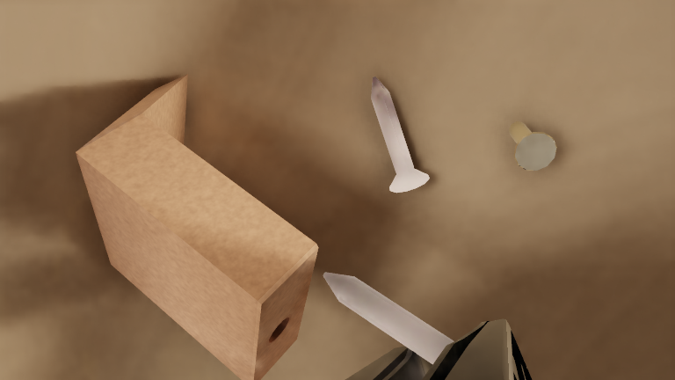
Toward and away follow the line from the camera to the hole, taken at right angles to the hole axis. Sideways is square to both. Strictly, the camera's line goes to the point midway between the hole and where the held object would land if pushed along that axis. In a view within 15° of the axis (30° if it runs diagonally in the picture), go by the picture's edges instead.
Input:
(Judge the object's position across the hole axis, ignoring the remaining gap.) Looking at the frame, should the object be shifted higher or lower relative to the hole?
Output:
Lower
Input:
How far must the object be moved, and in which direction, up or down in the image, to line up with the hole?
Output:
11 mm down
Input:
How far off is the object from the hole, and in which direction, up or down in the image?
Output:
11 mm up
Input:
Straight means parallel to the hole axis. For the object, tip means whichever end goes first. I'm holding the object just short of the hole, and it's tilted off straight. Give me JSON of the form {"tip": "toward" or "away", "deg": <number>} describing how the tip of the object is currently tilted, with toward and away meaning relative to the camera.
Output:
{"tip": "away", "deg": 4}
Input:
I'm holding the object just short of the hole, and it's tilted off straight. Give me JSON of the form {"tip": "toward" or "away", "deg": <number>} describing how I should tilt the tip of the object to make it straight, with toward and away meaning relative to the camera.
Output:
{"tip": "toward", "deg": 4}
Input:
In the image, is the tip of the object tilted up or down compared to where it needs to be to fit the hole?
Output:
down
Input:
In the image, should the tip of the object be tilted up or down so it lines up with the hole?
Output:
up
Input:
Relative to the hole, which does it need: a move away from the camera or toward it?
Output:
away
